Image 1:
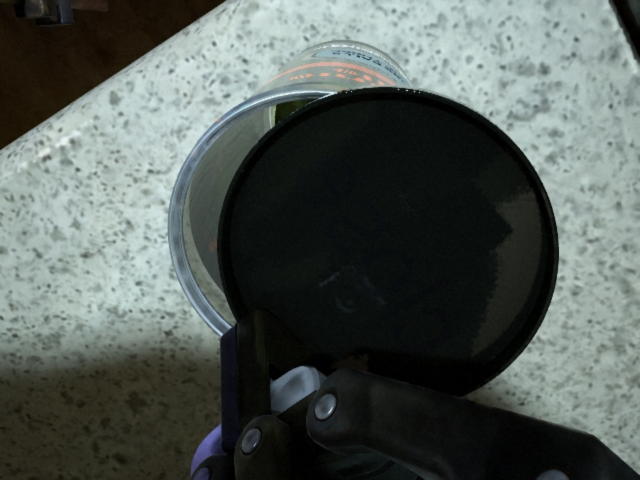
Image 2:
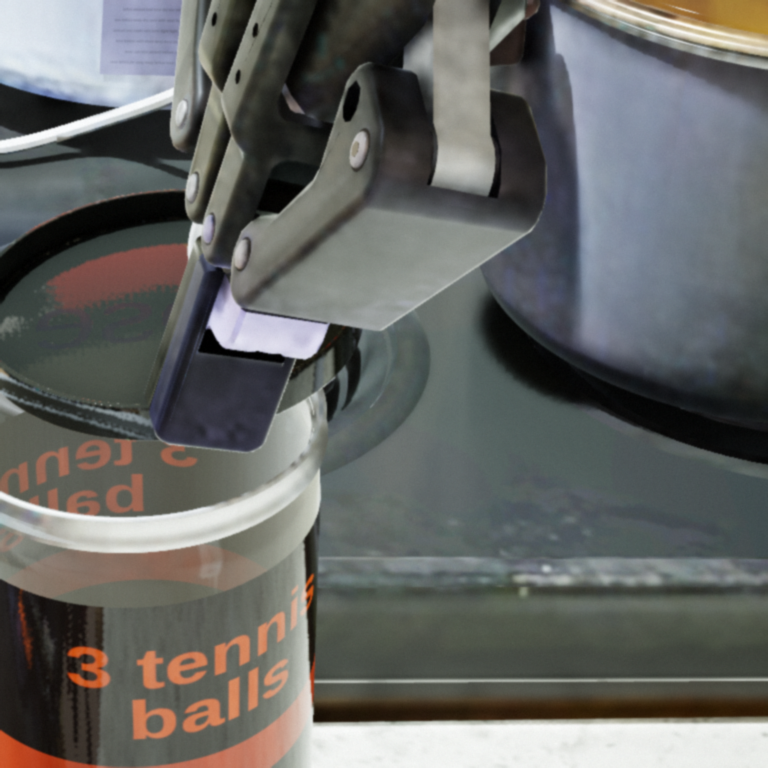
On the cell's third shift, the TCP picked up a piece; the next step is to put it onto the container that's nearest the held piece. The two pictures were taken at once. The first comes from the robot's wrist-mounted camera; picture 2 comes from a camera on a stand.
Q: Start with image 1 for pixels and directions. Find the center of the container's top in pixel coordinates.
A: (315, 242)
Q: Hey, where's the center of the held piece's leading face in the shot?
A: (384, 249)
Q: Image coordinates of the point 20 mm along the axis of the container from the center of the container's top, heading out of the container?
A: (309, 271)
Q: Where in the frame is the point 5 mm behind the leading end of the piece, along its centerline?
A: (382, 256)
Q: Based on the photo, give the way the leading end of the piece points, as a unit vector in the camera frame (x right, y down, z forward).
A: [0.14, -0.29, 0.95]
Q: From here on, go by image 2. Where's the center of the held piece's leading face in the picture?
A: (171, 323)
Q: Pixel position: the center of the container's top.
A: (132, 404)
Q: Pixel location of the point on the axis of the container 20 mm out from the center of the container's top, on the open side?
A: (130, 316)
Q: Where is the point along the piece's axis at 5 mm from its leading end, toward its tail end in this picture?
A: (169, 302)
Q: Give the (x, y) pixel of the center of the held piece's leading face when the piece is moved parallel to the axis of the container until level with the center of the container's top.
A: (172, 361)
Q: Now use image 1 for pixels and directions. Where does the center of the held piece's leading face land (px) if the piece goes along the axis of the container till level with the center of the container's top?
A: (383, 237)
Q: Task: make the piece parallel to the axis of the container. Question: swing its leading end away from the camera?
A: no
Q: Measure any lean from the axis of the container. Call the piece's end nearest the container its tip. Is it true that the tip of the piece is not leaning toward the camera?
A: Yes
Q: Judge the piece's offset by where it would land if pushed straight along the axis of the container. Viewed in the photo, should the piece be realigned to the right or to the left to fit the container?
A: Left
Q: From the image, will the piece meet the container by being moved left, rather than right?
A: Yes
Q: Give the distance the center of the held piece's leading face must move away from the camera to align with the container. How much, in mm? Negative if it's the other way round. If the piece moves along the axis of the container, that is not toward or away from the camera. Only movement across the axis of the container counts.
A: 2.7
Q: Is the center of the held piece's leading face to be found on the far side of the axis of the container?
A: no
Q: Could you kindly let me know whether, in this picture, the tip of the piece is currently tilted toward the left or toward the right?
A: The tip is tilted toward the right.
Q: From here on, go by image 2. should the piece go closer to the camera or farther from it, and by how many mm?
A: closer to the camera, 14.9 mm
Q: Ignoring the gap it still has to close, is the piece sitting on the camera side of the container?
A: No
